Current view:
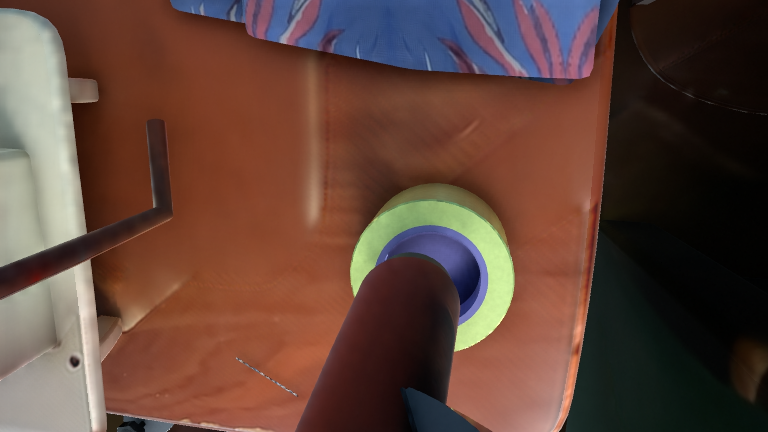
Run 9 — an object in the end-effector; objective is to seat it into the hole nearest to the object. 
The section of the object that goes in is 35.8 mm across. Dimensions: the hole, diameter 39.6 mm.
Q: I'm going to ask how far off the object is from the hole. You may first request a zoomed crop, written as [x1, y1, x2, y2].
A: [260, 62, 630, 432]
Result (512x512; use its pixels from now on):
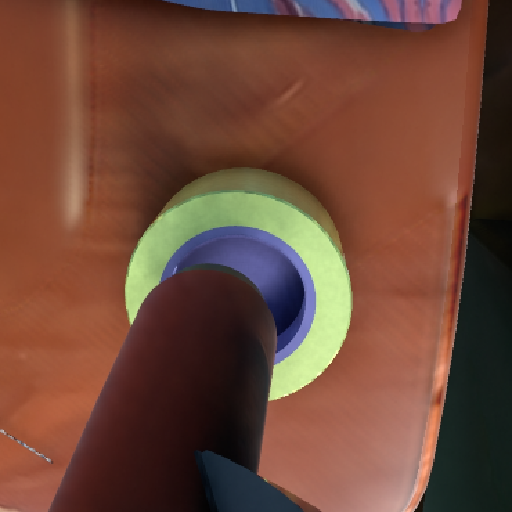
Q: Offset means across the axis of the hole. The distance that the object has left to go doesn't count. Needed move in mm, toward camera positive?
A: 2.3 mm
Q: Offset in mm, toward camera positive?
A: -2.3 mm
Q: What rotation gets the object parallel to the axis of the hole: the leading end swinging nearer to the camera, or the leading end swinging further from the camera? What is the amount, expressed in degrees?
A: nearer, 1°
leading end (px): (210, 319)
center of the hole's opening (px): (235, 301)
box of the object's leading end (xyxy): [153, 263, 269, 373]
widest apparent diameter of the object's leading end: 117 px
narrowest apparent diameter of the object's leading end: 108 px
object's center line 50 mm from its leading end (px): (181, 409)
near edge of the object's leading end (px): (223, 265)
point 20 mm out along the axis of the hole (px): (229, 329)
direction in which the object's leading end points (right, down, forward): [0.17, -0.21, 0.96]
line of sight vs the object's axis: 22°
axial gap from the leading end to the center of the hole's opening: 11.7 mm
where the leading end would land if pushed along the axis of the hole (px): (214, 303)
